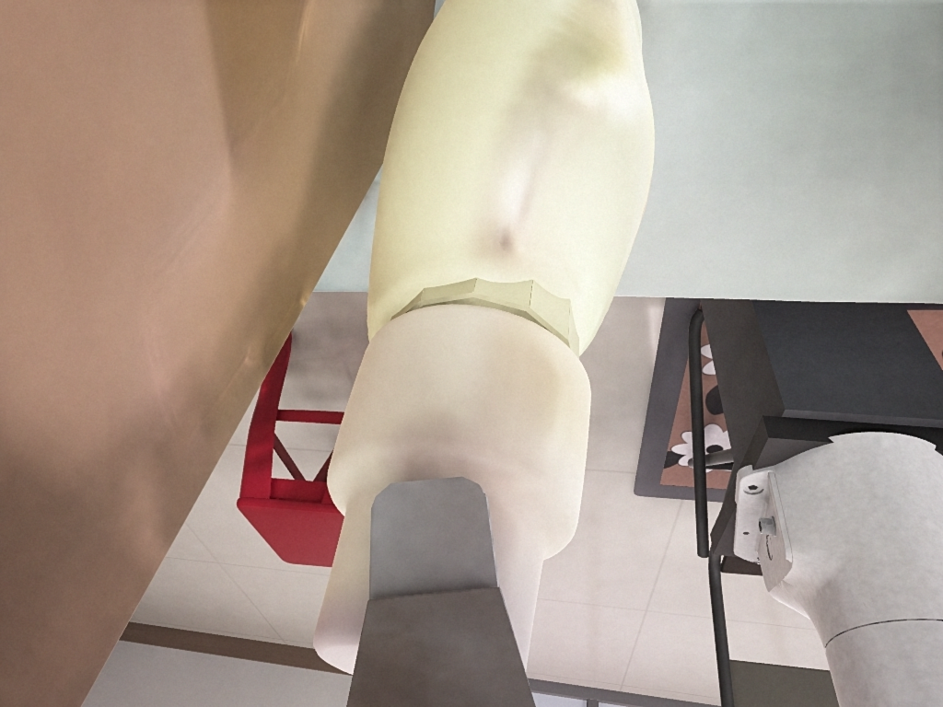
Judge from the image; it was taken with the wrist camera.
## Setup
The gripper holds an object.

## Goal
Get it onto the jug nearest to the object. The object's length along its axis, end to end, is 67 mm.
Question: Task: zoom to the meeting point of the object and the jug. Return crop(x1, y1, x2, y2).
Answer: crop(370, 250, 720, 600)
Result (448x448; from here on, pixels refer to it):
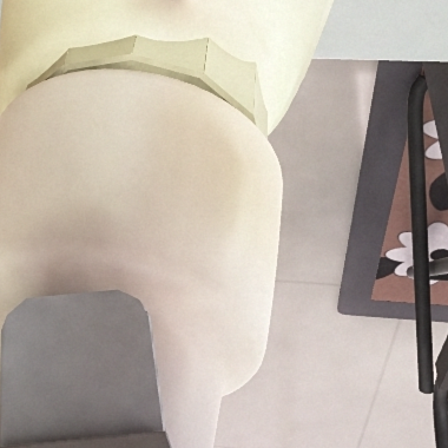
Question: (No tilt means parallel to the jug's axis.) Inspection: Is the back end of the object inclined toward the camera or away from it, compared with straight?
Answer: The back end is inclined 5° away from the camera.
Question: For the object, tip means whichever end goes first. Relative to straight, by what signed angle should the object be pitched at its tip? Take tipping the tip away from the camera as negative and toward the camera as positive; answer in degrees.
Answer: -5°
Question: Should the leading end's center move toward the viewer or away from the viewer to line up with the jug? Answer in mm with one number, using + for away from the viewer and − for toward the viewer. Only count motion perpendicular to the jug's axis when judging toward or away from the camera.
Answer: -0.2
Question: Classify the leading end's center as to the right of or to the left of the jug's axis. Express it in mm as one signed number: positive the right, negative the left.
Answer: 0.1
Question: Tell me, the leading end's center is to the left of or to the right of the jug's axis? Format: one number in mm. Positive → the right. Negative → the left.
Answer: 0.1
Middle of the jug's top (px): (138, 153)
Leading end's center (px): (135, 170)
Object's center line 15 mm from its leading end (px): (122, 233)
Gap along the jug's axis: 4.4 mm
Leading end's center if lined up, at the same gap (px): (135, 169)
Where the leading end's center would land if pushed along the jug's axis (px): (138, 154)
